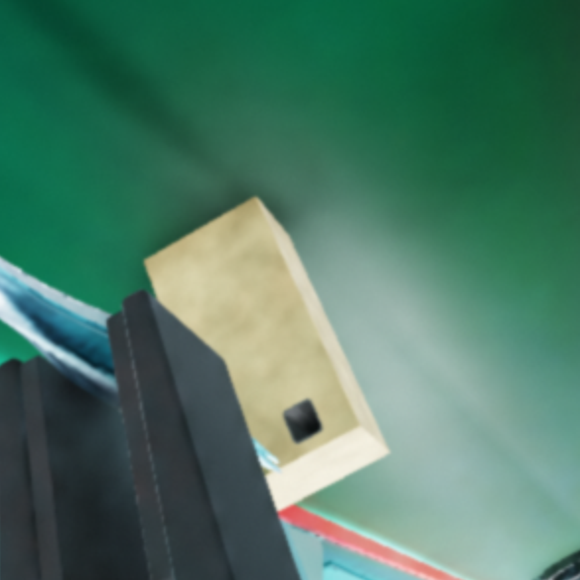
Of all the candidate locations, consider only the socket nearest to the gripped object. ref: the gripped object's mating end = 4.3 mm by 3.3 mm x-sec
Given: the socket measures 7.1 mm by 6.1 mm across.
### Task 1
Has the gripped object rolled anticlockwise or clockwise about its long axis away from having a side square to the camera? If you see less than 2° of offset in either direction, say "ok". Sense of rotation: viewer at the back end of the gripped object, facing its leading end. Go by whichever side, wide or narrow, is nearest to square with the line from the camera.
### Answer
clockwise
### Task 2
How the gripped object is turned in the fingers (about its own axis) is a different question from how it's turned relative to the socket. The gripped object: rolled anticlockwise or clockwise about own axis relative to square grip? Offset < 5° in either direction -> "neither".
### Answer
neither
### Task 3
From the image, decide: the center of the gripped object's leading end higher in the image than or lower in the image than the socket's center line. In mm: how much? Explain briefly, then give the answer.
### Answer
Leading end at [278, 466], socket at [302, 421]
Gap along the axis ≈ 1.7 mm
Pushed straight in, it lands at [282, 468]
Its miss has a component of 45.3 px toward the bottom of the picture
Scale that way ≈ 4.91 px/mm
Offset = 45.3 / 4.91 = 9.2 mm
Answer: 9.2 mm lower
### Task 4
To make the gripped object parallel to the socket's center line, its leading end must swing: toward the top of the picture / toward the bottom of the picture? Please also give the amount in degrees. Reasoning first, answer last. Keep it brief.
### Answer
Leading end at [278, 466]
50 mm back along its center line: [142, 378]
If it were straight, that would be at [160, 390]
The difference has a component of 14.7 px toward the top of the picture
At about 6.15 px/mm, that's 14.7 / 6.15 = 2.4 mm
Its back end leans asin(2.4 / 50) = 3° that way, so its leading end points toward the bottom of the picture
Answer: 3° up
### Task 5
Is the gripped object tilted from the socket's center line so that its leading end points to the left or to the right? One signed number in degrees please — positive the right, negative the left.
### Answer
4
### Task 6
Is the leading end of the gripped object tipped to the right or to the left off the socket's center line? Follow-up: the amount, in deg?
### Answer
4° right
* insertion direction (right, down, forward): [0.36, 0.41, 0.84]
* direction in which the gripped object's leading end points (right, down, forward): [0.42, 0.44, 0.80]
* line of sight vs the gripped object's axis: 30°
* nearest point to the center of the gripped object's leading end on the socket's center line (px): [299, 418]
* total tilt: 5°
